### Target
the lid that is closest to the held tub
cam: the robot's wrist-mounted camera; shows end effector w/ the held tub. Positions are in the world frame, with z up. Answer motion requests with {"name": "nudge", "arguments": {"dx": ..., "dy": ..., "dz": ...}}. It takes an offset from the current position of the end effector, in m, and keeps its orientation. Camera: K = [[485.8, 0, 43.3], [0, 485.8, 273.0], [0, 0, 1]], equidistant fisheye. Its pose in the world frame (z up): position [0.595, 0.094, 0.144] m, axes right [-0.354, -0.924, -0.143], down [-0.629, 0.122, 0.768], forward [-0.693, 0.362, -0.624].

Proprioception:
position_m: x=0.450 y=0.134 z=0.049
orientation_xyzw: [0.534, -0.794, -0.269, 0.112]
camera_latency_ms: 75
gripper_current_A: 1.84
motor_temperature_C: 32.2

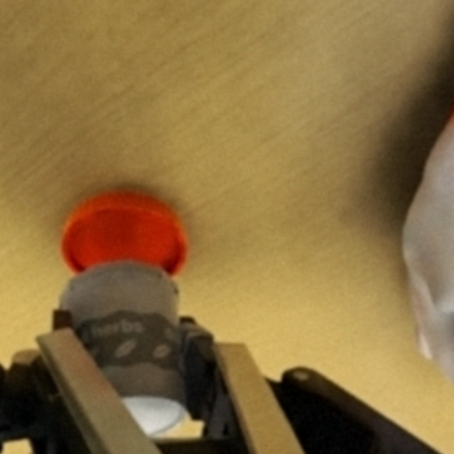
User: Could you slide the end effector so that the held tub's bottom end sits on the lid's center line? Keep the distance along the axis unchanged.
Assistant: {"name": "nudge", "arguments": {"dx": 0.000, "dy": -0.001, "dz": 0.000}}
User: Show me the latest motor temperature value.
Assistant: 32.2 C
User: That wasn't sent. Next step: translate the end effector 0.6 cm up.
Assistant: {"name": "nudge", "arguments": {"dx": 0.000, "dy": 0.000, "dz": 0.006}}
